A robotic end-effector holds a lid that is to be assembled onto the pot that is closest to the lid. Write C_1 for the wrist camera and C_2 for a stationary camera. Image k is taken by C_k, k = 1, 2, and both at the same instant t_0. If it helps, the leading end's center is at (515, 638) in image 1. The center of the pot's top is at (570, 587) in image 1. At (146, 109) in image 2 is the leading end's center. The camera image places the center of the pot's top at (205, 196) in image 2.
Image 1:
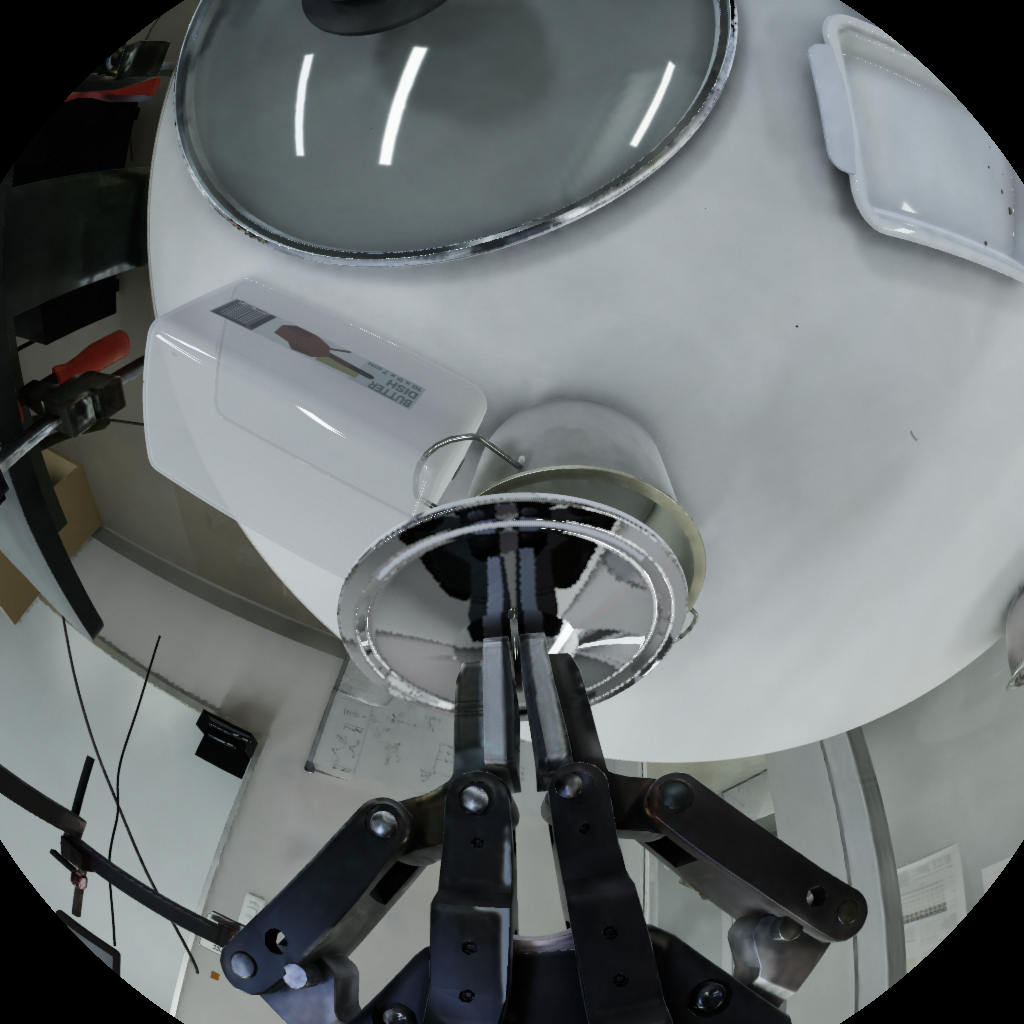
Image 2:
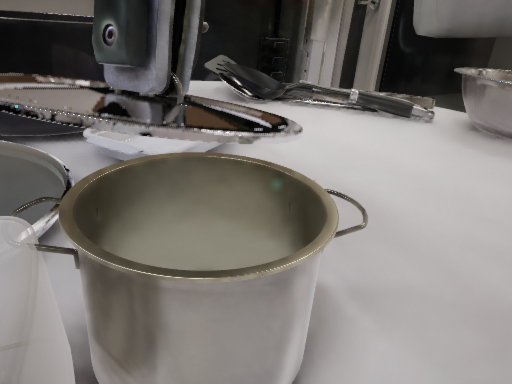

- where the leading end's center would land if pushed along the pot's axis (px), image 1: (525, 561)
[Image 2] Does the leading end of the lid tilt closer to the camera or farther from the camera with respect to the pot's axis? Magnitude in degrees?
closer, 7 deg
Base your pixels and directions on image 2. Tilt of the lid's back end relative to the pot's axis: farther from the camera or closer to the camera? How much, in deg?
farther, 7 deg
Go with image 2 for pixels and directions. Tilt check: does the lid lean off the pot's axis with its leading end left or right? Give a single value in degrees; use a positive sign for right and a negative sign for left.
-7
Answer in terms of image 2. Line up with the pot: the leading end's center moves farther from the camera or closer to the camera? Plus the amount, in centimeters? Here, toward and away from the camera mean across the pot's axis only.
farther, 0.3 cm
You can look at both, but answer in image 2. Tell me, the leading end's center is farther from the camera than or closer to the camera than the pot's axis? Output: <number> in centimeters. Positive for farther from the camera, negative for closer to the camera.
-0.3
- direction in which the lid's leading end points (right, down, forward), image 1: [-0.06, -0.59, 0.81]
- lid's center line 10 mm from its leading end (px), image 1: (517, 667)
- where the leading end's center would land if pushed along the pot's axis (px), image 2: (149, 200)
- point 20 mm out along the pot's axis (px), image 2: (206, 144)
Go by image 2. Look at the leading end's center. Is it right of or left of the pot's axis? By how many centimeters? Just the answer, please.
left, 2.0 cm
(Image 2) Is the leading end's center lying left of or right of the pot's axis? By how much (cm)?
left, 2.0 cm
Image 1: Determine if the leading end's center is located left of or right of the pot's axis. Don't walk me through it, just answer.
left
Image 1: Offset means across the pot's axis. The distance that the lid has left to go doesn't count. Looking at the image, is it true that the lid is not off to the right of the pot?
Yes
